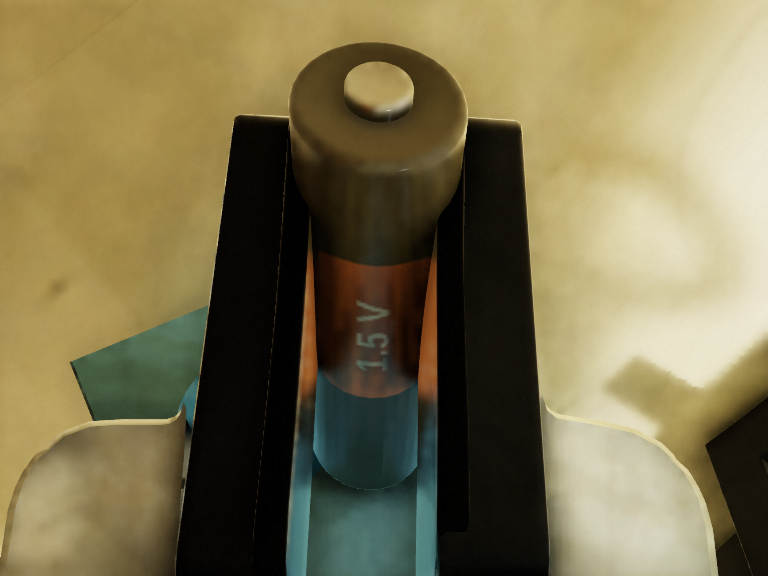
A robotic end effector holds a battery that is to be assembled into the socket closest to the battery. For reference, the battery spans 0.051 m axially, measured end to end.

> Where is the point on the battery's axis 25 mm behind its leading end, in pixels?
(378, 311)
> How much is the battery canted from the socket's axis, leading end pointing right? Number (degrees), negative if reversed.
-0.8
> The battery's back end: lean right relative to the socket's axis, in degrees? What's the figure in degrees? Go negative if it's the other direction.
+0.8
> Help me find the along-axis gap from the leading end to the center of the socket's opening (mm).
0.5
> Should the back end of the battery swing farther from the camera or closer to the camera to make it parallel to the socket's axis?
Closer
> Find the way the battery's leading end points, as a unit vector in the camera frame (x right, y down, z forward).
[-0.05, 0.61, 0.79]
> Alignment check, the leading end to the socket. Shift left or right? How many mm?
13.1 mm left
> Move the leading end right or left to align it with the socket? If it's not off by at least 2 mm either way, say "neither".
Left
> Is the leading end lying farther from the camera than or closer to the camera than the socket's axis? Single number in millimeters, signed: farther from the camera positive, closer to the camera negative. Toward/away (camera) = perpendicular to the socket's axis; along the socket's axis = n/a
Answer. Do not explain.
-2.9
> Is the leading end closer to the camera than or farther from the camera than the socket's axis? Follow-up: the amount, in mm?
2.9 mm closer
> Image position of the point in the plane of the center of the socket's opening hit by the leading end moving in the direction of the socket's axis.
(367, 439)
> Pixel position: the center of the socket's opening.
(254, 424)
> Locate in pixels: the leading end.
(367, 437)
